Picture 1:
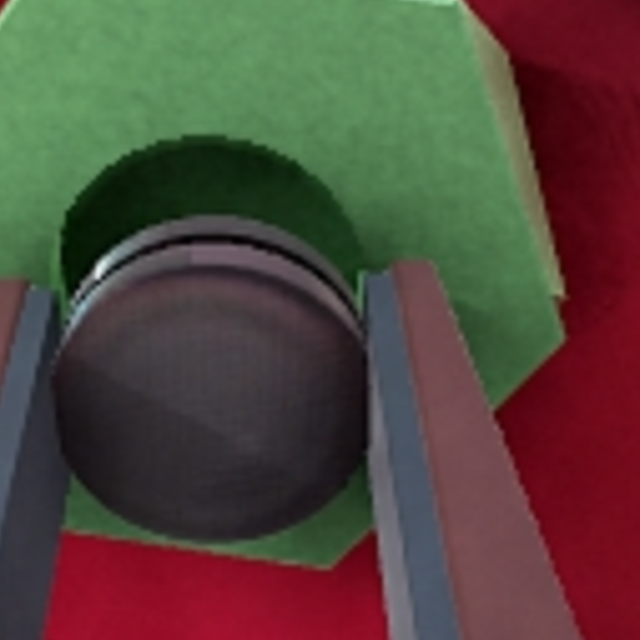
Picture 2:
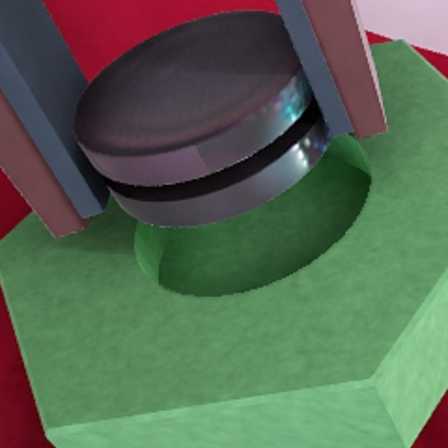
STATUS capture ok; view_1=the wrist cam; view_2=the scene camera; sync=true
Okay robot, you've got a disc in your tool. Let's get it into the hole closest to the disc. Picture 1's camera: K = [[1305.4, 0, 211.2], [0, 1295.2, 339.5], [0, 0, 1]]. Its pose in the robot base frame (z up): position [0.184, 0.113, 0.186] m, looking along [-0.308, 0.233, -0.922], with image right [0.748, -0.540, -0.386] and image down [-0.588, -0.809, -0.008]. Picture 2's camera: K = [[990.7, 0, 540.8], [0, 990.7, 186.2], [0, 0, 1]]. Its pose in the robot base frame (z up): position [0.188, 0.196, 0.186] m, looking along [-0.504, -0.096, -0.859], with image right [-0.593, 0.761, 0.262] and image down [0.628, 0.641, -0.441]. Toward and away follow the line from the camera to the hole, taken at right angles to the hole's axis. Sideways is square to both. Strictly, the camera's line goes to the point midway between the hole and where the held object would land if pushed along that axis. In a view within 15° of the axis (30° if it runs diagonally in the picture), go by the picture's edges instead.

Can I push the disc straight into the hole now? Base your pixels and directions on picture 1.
No. Shift the disc 2 mm left and 5 mm toward the camera. Then guide it straight in.
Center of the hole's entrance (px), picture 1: (207, 288)
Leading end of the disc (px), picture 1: (215, 354)
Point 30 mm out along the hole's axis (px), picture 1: (191, 413)
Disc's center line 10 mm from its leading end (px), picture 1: (213, 398)
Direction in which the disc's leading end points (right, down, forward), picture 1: [0.03, -0.45, 0.89]
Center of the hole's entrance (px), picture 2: (253, 201)
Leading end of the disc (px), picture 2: (228, 148)
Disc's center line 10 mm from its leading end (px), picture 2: (198, 93)
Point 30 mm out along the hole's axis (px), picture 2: (162, 33)
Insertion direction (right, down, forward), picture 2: [0.18, 0.71, 0.68]
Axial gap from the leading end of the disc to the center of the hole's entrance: 7 mm
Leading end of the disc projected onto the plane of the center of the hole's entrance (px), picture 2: (246, 181)
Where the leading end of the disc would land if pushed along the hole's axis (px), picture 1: (217, 328)
